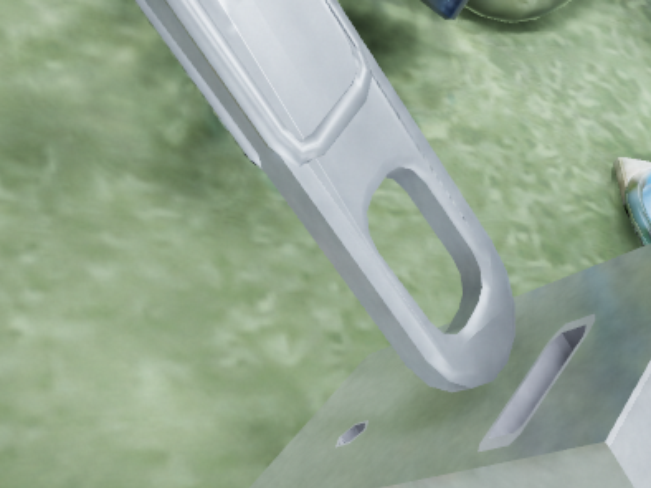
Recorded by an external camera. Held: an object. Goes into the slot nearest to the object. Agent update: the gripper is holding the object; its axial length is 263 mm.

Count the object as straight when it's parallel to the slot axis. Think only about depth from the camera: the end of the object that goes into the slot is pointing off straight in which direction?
Away from the camera
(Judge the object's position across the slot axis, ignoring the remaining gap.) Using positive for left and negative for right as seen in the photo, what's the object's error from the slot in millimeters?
+4.1 mm
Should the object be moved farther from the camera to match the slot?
No
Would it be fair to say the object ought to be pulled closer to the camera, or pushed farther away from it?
pulled
